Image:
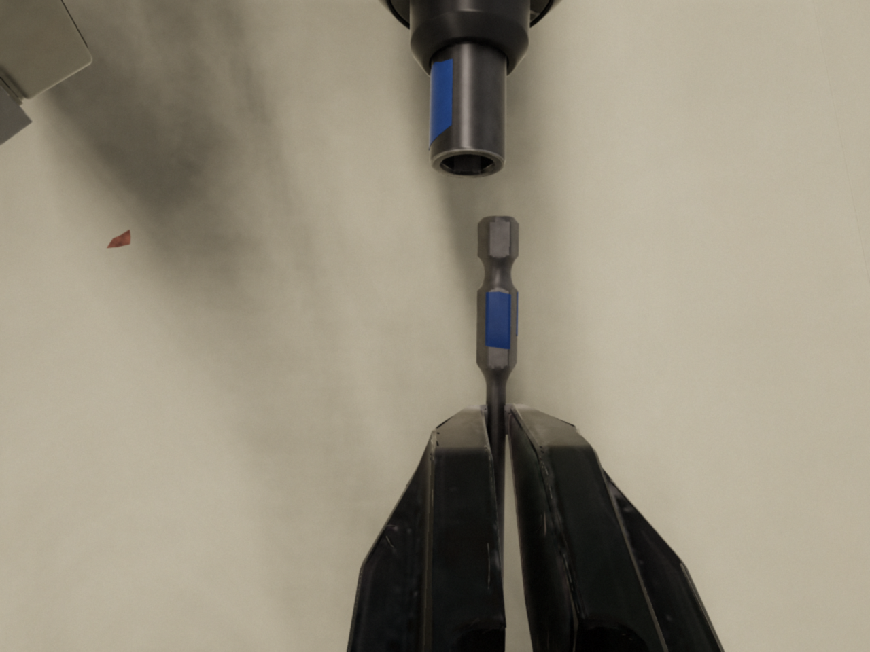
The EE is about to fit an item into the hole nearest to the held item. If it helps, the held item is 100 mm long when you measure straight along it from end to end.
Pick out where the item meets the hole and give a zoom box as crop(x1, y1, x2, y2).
crop(340, 40, 670, 370)
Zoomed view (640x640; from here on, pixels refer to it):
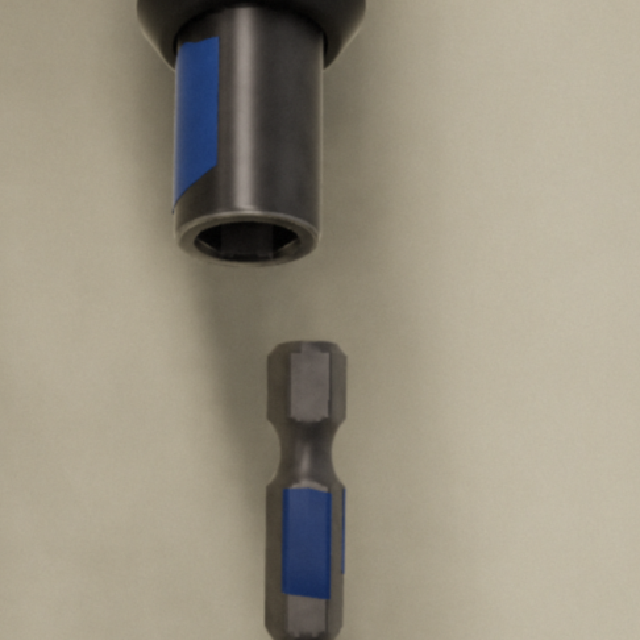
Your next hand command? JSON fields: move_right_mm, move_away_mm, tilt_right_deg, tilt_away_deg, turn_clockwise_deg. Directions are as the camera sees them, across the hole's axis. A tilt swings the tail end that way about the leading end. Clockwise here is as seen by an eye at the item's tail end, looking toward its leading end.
{"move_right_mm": -4.7, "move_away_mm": -22.9, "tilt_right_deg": 0, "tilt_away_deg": -11, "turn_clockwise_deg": 0}
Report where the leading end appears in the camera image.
[307, 343]
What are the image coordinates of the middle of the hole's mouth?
[247, 242]
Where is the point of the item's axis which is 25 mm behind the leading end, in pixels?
[303, 621]
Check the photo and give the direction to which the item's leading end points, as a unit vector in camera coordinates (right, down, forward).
[0.00, -1.00, -0.08]
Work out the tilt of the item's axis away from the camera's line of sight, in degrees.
84 deg
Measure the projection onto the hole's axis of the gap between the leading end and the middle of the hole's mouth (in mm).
0.5 mm
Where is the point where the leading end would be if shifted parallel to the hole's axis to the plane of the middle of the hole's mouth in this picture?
[307, 338]
